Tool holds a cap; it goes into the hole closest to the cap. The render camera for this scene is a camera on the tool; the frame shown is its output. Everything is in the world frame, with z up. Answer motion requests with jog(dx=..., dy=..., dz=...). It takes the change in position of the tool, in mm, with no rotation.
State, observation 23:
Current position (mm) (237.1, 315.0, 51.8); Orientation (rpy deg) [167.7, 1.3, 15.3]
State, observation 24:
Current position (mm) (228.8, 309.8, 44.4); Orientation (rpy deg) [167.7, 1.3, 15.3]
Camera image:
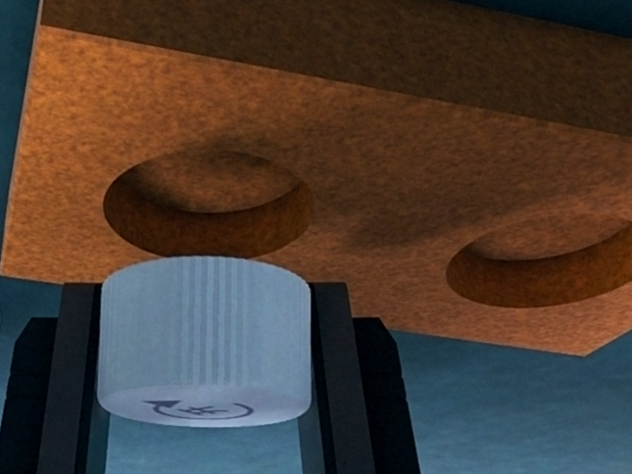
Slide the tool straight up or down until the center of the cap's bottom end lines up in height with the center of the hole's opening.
jog(dx=0.0, dy=0.0, dz=-19.7)
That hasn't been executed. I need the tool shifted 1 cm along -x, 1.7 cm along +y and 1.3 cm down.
jog(dx=-10.0, dy=17.0, dz=-13.0)
